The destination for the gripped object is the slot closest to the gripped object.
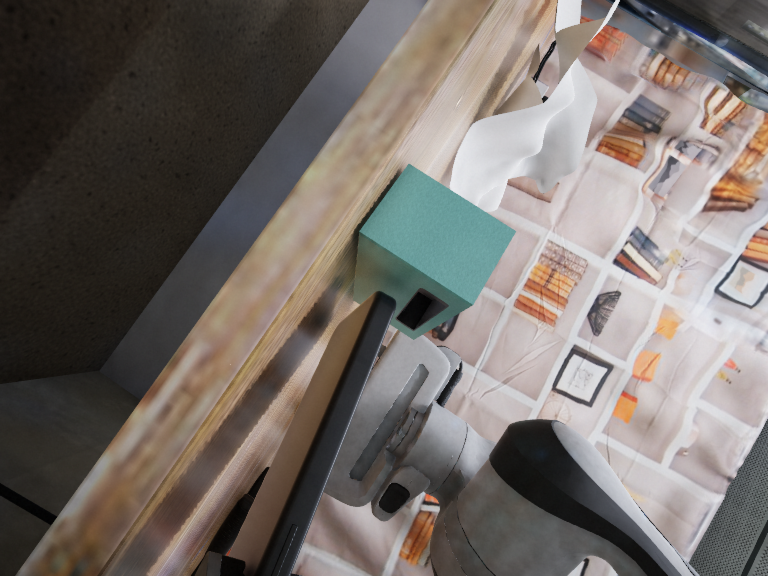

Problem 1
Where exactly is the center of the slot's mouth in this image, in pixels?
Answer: (416, 313)
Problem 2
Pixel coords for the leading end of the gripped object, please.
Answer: (364, 311)
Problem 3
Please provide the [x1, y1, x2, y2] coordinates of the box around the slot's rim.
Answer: [396, 289, 446, 330]
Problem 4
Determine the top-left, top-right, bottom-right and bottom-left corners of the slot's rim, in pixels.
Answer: (420, 289), (446, 306), (413, 330), (396, 318)
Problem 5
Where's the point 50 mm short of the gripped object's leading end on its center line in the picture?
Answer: (329, 391)
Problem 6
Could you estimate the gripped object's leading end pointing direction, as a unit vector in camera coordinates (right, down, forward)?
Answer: [0.35, -0.82, 0.46]
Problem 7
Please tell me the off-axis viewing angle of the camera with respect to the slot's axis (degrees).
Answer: 76°
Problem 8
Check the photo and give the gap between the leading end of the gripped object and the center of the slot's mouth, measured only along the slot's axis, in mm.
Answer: 15.2 mm
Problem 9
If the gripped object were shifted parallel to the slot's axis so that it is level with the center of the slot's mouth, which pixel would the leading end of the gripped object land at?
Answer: (378, 290)
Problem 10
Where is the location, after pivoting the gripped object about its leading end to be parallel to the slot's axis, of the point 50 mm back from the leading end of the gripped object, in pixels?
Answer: (315, 384)
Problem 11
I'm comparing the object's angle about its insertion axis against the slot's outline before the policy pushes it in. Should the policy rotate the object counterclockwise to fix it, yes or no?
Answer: Yes.
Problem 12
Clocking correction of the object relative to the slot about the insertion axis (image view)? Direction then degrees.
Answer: CCW 12 deg
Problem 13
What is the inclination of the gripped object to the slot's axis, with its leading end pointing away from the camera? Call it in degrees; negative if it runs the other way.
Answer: 12
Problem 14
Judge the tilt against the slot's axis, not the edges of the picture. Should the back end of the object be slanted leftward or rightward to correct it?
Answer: It should be slanted leftward.
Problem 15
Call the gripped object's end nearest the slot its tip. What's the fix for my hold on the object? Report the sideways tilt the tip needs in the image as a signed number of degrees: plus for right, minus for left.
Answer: 10°
